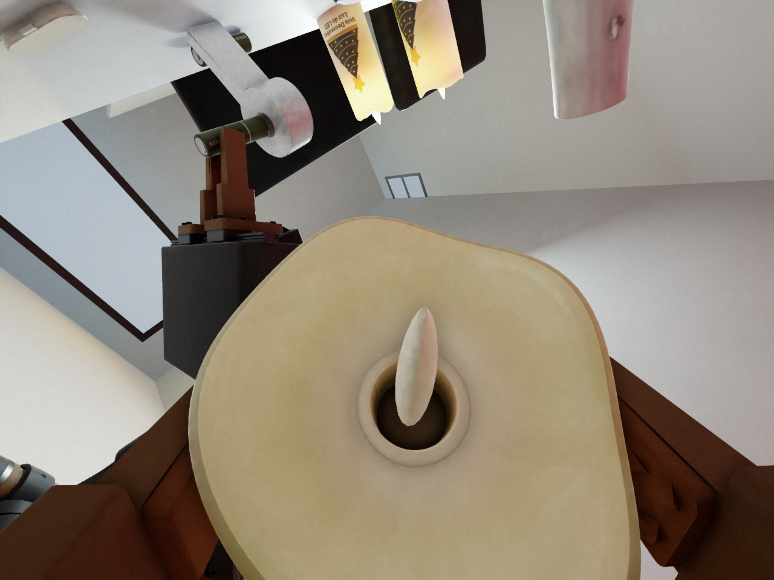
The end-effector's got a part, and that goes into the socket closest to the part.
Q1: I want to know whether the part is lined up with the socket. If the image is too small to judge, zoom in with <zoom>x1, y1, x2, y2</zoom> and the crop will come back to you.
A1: <zoom>190, 90, 300, 200</zoom>
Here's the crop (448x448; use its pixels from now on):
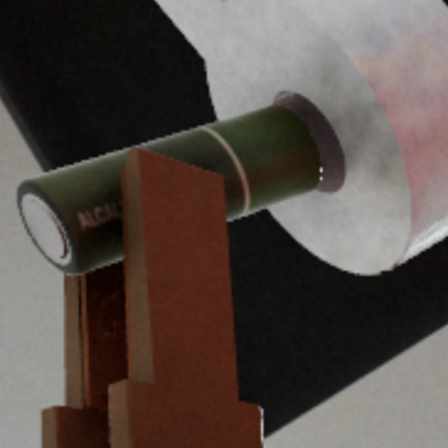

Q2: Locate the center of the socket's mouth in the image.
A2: (308, 143)

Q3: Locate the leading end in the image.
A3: (301, 146)

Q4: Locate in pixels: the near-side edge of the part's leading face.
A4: (321, 136)

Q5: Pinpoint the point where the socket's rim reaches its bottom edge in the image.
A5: (335, 192)

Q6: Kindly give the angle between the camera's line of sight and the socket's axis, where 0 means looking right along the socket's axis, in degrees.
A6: 54

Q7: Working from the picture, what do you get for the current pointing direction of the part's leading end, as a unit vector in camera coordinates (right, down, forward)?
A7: [0.55, -0.58, 0.60]

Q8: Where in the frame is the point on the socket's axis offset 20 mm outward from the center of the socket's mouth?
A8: (223, 185)

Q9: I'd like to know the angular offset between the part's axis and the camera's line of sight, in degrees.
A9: 55

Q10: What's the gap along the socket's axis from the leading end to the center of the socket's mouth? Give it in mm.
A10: 4 mm

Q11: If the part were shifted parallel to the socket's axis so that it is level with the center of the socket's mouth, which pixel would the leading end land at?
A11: (316, 138)

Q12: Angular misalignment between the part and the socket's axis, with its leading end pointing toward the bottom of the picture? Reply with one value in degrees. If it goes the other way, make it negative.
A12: 6

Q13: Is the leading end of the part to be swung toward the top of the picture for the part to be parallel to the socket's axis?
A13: yes

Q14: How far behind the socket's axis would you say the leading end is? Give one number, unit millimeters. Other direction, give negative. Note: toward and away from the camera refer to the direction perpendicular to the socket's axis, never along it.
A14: -3

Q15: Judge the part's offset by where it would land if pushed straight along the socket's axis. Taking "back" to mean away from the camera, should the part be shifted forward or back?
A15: back
